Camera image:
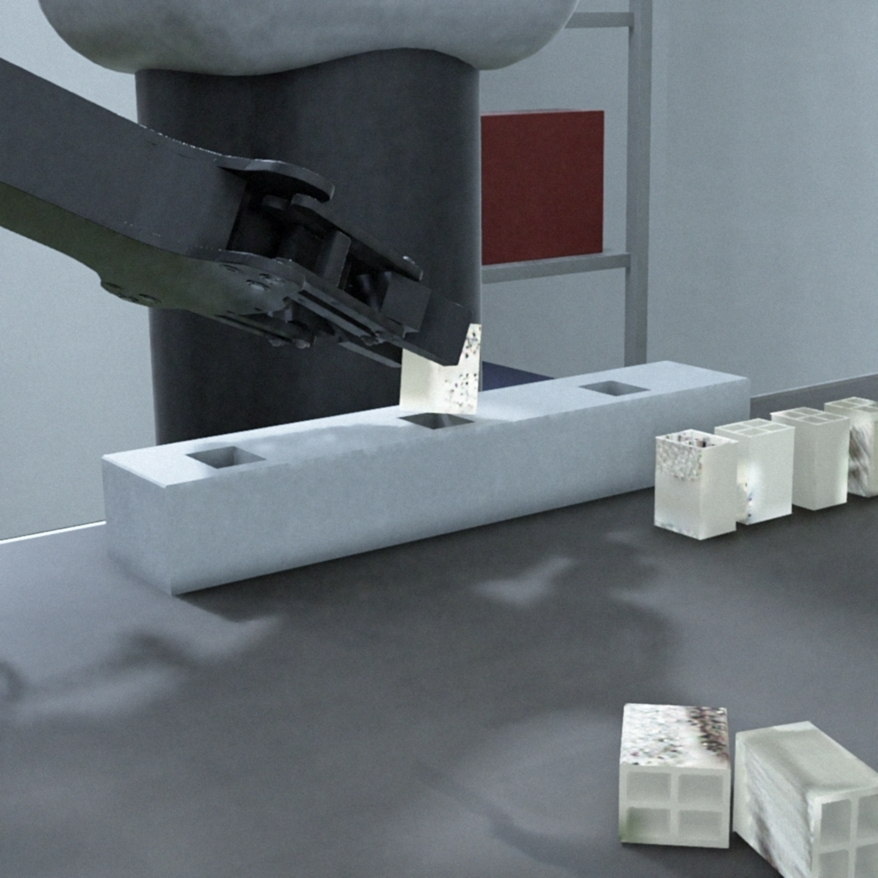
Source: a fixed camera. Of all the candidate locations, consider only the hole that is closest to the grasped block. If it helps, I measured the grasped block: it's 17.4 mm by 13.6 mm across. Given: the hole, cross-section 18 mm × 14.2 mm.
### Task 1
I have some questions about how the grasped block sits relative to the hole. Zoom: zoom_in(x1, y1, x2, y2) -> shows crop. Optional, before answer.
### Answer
zoom_in(350, 330, 500, 480)
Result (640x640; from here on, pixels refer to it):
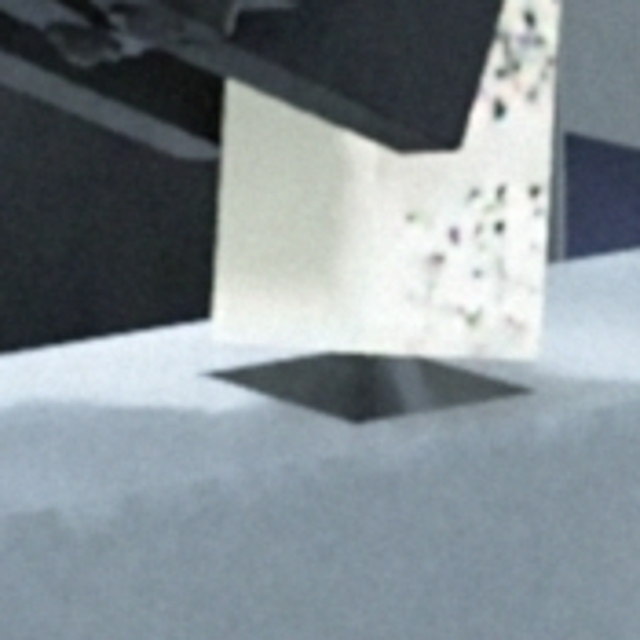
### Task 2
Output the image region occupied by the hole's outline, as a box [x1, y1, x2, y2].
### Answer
[194, 342, 540, 424]
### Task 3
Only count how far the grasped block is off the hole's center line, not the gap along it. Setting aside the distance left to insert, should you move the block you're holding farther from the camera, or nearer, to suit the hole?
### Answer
Farther
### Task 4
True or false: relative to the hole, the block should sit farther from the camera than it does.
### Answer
True
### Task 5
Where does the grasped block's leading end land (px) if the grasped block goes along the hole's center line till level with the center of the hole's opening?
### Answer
(375, 388)
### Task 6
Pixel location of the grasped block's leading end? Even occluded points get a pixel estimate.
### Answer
(374, 350)
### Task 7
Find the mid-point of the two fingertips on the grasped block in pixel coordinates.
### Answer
(355, 53)
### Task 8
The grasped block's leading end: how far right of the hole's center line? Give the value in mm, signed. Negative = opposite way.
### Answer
1
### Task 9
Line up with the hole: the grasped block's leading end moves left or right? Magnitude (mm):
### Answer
left, 1 mm
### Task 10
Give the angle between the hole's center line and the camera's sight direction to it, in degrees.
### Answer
77 degrees
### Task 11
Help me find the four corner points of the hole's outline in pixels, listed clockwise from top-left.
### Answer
(194, 373), (375, 342), (540, 391), (356, 424)
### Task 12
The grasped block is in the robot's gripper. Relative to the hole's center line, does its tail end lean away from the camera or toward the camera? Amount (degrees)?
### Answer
away, 12 degrees
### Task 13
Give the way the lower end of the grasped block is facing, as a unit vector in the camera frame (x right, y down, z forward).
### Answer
[-0.06, 1.00, 0.03]
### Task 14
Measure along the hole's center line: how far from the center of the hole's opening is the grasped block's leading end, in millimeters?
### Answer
2 mm
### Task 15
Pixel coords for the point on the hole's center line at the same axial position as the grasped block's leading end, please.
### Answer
(365, 344)
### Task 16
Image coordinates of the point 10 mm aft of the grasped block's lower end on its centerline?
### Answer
(383, 192)
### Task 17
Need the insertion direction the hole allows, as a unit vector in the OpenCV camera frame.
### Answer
[0.01, 0.97, 0.24]
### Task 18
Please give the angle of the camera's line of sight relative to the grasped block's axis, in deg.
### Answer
89 degrees
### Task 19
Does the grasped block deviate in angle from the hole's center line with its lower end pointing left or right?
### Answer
left
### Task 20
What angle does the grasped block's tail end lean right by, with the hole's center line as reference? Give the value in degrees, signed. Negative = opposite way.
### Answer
4
